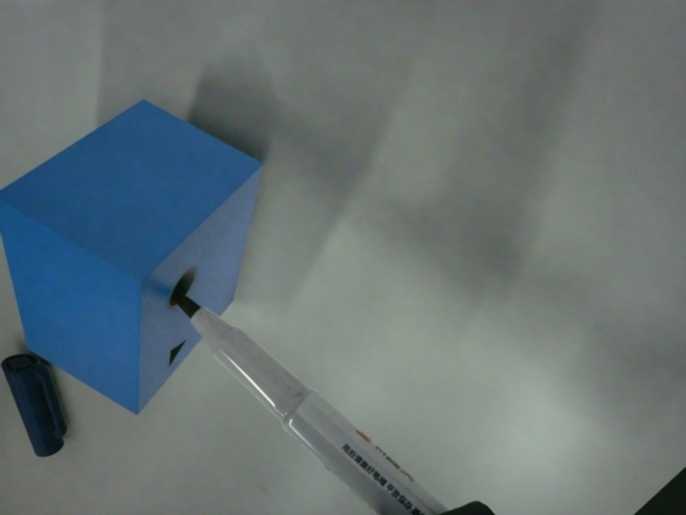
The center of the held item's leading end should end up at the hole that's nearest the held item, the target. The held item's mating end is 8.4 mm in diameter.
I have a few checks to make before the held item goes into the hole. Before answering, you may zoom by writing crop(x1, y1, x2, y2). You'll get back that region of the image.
crop(110, 210, 300, 400)
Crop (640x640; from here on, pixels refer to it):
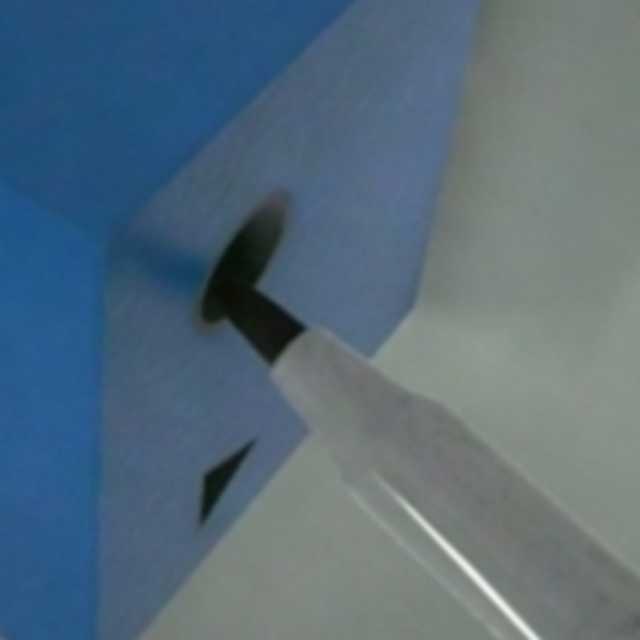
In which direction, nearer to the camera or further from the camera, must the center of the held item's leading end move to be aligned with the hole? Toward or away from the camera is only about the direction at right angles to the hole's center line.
Further
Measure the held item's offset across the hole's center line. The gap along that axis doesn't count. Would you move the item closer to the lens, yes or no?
No
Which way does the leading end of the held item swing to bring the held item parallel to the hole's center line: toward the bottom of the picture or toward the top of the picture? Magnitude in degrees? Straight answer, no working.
Down, 12°
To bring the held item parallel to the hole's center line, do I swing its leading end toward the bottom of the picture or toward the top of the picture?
Down
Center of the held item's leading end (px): [217, 281]
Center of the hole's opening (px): [243, 263]
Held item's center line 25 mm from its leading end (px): [503, 545]
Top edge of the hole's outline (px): [281, 204]
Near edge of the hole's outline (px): [224, 251]
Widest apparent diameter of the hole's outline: 140 px
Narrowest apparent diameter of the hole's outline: 44 px
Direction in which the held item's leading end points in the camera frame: [-0.75, -0.64, 0.14]
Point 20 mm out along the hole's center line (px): [504, 414]
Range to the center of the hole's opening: 13.4 cm
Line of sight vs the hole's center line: 72°
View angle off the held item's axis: 72°
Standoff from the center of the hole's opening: 0.2 mm
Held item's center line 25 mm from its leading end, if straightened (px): [553, 475]
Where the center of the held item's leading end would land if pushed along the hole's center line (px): [215, 280]
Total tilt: 12°
